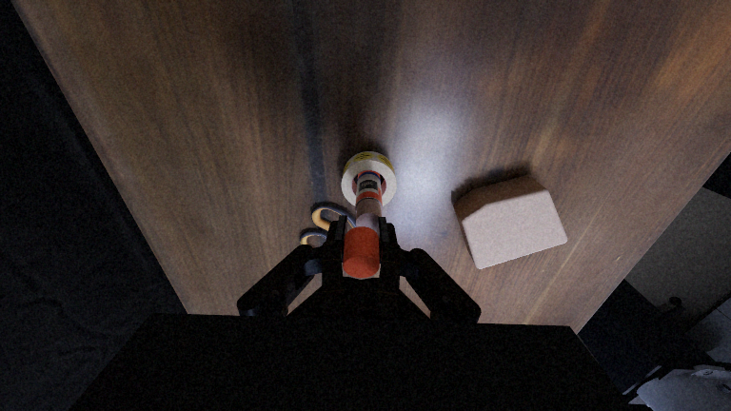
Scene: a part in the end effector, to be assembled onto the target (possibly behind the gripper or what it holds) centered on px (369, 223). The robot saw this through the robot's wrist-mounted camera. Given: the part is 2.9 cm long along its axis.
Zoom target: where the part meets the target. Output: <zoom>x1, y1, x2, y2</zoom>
<zoom>310, 180, 420, 290</zoom>
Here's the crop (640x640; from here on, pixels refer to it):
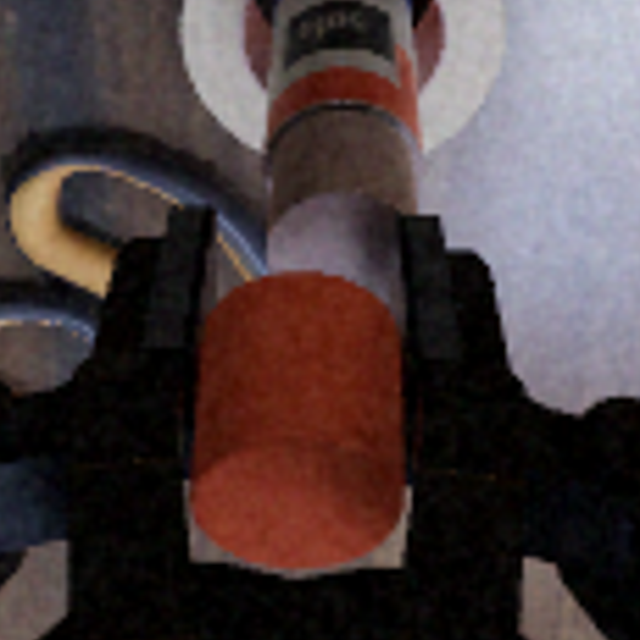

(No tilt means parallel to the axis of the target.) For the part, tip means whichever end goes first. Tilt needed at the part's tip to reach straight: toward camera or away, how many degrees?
Away, 7°

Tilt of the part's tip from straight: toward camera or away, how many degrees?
Toward, 7°

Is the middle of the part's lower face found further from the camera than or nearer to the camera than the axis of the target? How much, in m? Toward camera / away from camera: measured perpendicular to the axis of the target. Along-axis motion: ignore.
0.0033 m nearer

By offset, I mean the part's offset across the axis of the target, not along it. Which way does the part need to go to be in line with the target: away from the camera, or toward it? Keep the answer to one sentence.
It needs to go away from the camera.

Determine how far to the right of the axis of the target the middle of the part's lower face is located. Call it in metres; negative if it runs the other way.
-0.0059
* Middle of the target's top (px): (343, 255)
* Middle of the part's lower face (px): (301, 340)
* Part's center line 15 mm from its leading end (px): (299, 424)
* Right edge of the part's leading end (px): (399, 341)
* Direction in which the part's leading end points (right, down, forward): [0.01, -0.63, 0.78]
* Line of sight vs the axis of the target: 36°
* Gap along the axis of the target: 0.0246 m
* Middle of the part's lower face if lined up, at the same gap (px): (343, 359)
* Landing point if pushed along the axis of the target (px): (305, 237)
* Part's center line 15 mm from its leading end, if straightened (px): (298, 414)
